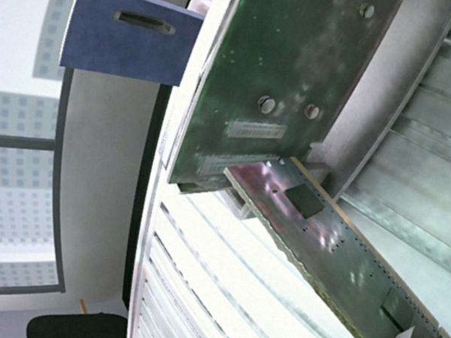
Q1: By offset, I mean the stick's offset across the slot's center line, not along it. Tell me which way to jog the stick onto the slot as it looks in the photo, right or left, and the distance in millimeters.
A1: Left, 1 millimeter
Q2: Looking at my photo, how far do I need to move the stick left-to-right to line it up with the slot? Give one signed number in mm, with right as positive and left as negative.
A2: -1 mm
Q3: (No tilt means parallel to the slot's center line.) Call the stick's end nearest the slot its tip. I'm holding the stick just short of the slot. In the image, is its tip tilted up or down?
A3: Up
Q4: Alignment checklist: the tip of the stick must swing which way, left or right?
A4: right
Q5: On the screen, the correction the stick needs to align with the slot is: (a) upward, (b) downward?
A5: (a) upward
